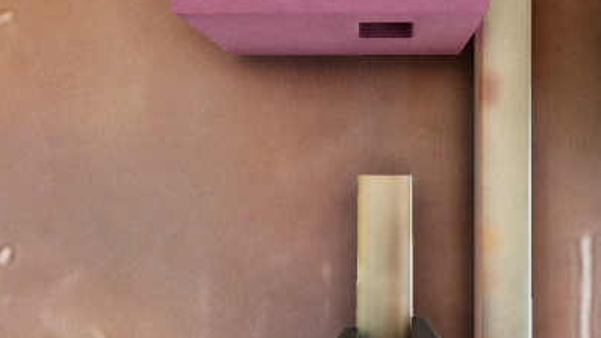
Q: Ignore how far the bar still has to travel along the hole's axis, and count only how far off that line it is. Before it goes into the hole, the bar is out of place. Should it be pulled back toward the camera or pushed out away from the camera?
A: Pulled back
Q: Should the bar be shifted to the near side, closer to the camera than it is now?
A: Yes
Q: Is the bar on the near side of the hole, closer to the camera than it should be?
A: No
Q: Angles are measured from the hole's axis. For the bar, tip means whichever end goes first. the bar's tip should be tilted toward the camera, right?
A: yes
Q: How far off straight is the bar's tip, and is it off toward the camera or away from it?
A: 8°, away from the camera
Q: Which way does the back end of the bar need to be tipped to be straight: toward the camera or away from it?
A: The back end needs to be tipped away from the camera.
